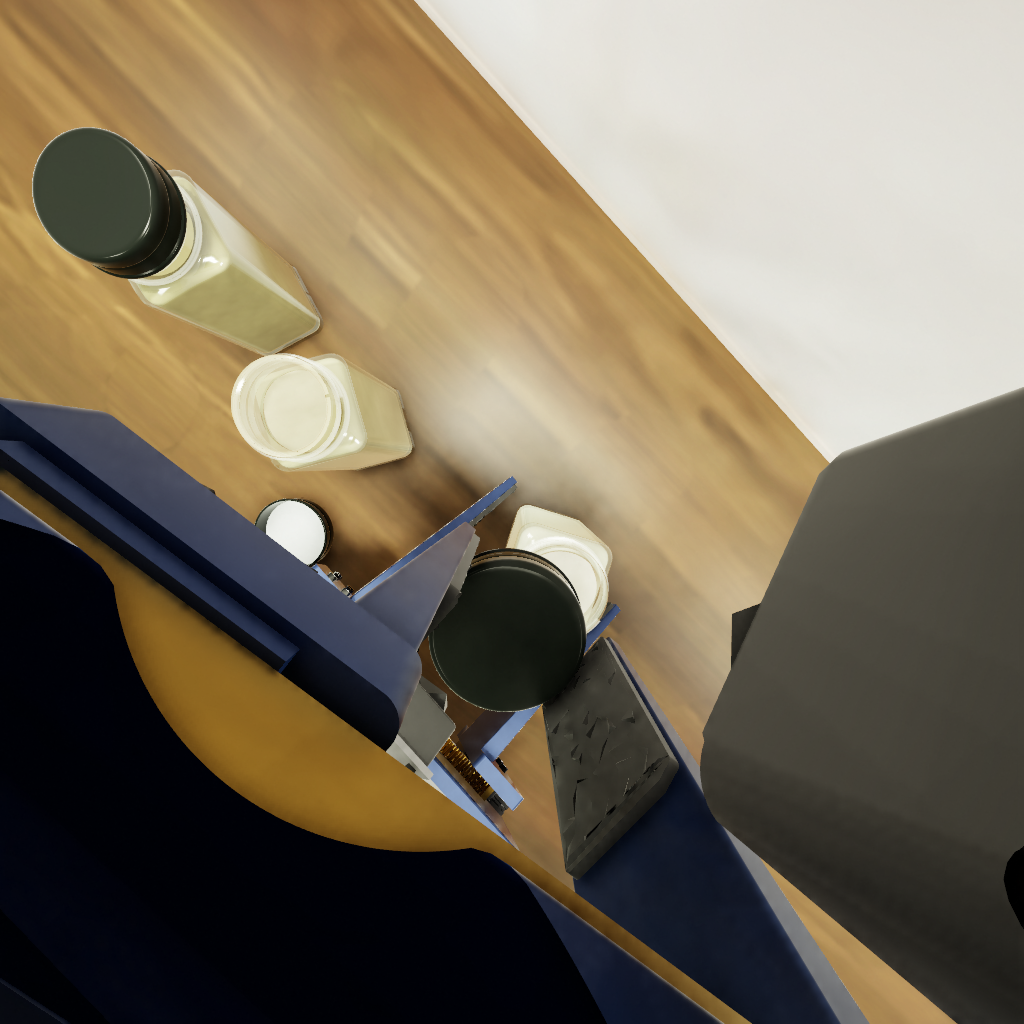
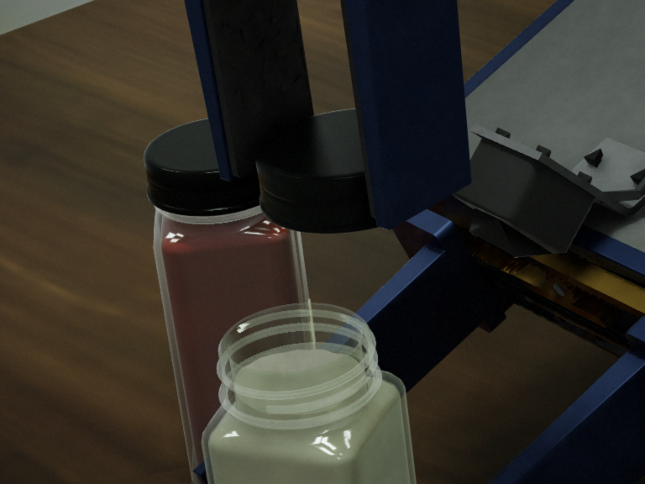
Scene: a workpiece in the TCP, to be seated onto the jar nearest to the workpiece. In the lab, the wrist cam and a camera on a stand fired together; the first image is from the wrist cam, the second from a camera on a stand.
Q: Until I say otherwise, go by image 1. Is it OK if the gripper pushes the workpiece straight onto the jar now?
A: Not yet. Move the workpiece 17.5 mm right and 6.4 mm away from the camera. Then guide it straight on.
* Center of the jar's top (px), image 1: [559, 594]
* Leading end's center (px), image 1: [507, 620]
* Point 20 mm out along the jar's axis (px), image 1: [565, 612]
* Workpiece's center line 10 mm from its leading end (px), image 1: [507, 634]
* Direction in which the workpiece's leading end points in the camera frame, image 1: [-0.01, -0.11, 0.99]
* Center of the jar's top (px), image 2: [293, 337]
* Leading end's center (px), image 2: [351, 193]
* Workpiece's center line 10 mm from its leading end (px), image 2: [345, 153]
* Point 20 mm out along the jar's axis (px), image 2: [283, 261]
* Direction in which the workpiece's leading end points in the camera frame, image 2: [0.14, 0.89, 0.43]
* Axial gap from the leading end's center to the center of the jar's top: 37.6 mm
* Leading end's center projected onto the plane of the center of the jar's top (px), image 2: [369, 340]
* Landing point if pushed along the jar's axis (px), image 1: [509, 584]
